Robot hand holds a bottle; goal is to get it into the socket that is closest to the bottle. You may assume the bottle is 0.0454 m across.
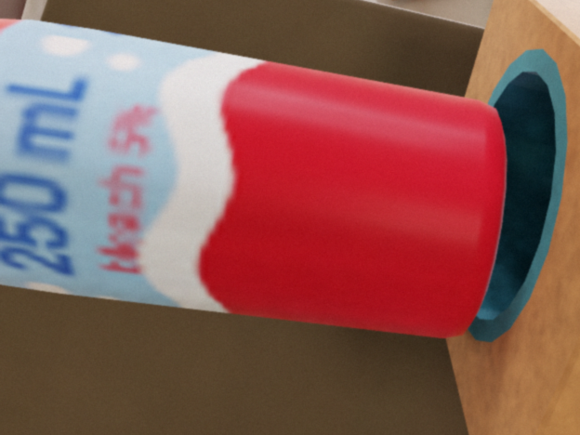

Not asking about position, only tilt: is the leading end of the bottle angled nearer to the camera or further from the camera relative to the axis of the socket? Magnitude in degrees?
nearer, 7 degrees
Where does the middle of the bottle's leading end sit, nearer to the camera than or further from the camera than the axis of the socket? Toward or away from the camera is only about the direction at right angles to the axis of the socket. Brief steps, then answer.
Leading end at (480, 222), socket at (501, 195)
Gap along the axis ≈ 2.5 mm
Pushed straight in, it lands at (492, 224)
Its miss has a component of 3.2 px further from the camera
Scale that way ≈ 1.69 px/mm
Offset = 3.2 / 1.69 = 1.9 mm
So: further
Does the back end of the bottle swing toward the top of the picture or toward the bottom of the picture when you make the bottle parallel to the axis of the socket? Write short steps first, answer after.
Leading end at (480, 222)
50 mm back along its center line: (209, 182)
If it were straight, that would be at (206, 174)
The difference has a component of 7.9 px toward the bottom of the picture
At about 5.7 px/mm, that's 7.9 / 5.7 = 1.4 mm
Its back end leans asin(1.4 / 50) = 2° that way, so its leading end points toward the top of the picture
So: up
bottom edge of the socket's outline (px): (478, 318)
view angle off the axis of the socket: 71 degrees
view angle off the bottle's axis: 79 degrees
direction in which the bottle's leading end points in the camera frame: [0.97, 0.14, 0.19]
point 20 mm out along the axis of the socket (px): (399, 176)
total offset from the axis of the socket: 6.1 mm
